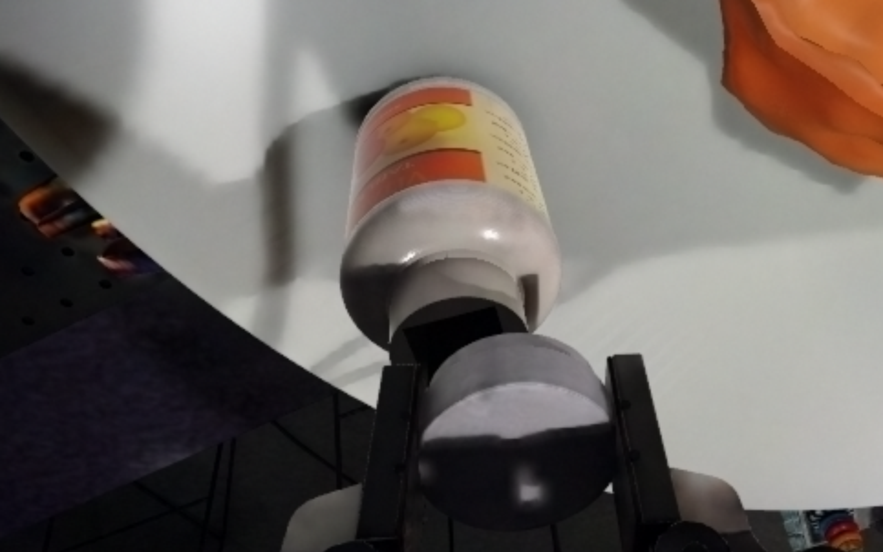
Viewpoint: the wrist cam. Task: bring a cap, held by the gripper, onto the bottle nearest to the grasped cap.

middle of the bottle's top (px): (460, 349)
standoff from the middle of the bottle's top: 17 mm
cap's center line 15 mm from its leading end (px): (518, 457)
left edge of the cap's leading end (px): (427, 411)
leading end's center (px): (513, 401)
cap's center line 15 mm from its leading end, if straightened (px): (523, 462)
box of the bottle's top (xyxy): [389, 297, 529, 397]
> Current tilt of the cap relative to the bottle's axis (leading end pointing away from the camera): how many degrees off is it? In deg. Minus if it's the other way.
7
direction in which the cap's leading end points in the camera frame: [-0.10, -0.48, 0.87]
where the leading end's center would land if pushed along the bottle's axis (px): (504, 343)
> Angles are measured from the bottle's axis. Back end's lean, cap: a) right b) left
b
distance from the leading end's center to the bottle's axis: 10 mm
